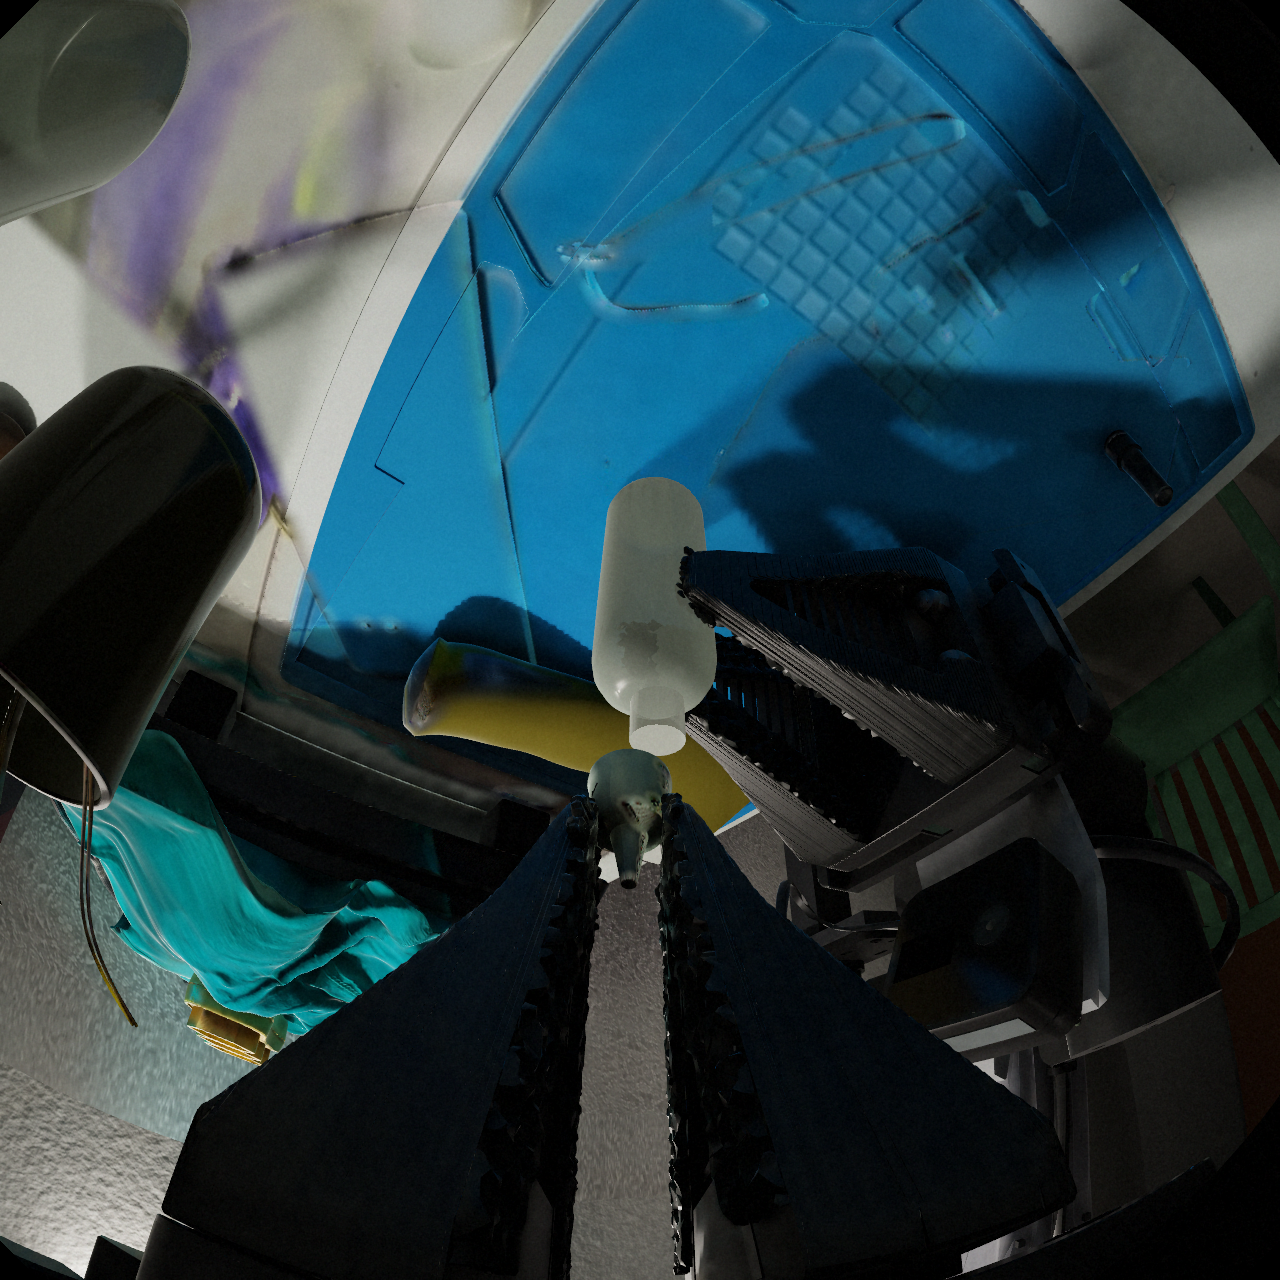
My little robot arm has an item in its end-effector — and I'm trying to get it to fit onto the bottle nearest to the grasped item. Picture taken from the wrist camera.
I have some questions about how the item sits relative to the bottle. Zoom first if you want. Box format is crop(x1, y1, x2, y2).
crop(460, 600, 810, 950)
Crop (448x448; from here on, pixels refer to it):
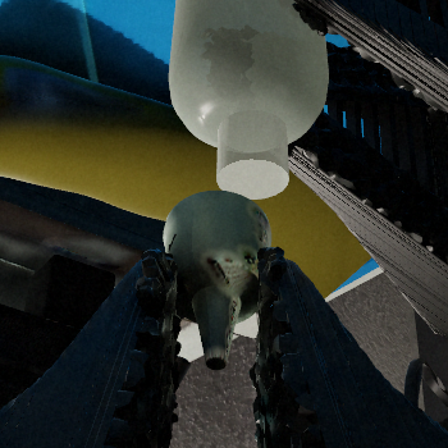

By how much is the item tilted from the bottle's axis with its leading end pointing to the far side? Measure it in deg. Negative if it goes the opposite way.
20

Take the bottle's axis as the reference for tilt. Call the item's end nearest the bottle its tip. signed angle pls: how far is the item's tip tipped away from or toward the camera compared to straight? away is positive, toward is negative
+20°

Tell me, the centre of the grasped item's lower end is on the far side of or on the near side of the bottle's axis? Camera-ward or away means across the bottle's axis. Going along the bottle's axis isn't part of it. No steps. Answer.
near side

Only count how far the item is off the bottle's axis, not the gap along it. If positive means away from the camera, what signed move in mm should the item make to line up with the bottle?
+3 mm

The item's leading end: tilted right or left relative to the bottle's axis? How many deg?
1 degree left

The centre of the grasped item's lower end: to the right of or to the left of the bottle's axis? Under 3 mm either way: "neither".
left

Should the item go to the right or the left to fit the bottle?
It should go to the right.
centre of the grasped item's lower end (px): [217, 232]
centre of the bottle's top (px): [252, 180]
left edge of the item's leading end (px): [163, 231]
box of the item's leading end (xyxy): [164, 189, 271, 271]
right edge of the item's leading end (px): [271, 232]
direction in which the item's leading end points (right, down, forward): [0.00, -0.45, 0.89]
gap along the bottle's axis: 11 mm
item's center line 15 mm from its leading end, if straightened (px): [214, 332]
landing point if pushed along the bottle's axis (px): [219, 168]
